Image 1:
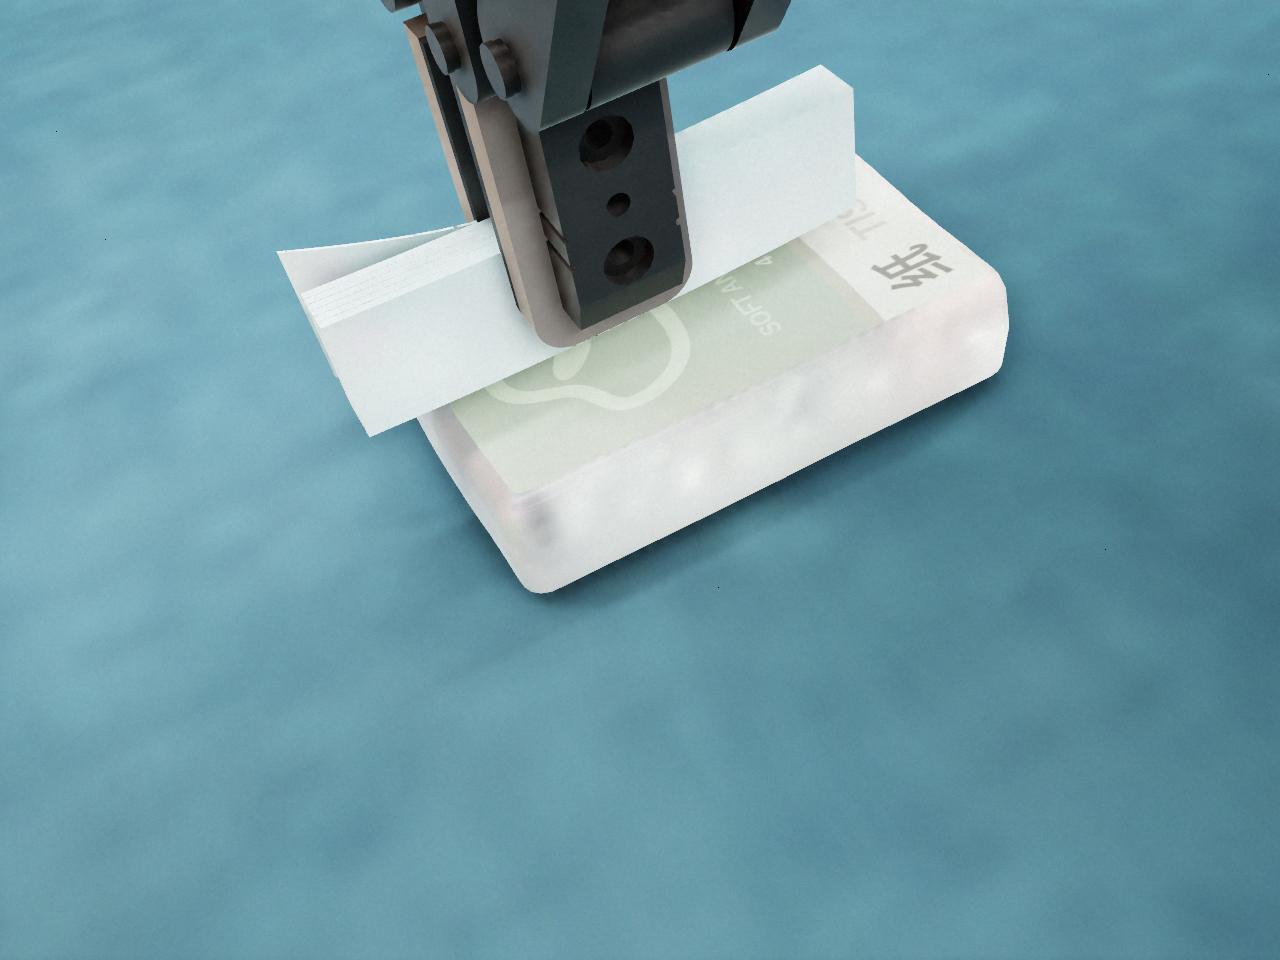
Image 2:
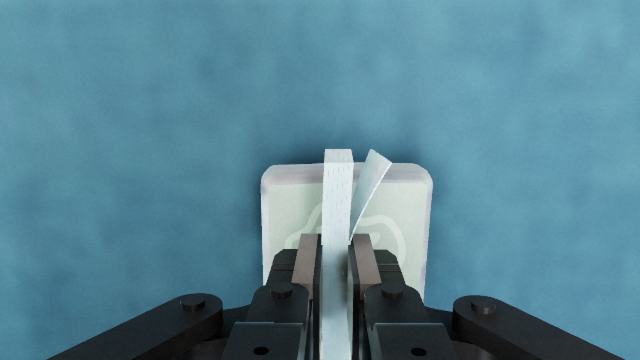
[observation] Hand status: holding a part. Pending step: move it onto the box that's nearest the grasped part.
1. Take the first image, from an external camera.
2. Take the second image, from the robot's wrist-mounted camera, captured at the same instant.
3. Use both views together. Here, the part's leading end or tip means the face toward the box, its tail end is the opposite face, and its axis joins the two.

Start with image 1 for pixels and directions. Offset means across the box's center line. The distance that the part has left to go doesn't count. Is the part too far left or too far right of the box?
left
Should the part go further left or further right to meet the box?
right
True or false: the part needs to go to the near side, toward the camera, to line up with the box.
False
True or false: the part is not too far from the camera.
True
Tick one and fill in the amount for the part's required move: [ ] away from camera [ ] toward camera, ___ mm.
Away from camera, 6 mm
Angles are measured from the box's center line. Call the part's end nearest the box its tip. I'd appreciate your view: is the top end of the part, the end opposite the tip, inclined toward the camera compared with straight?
Yes
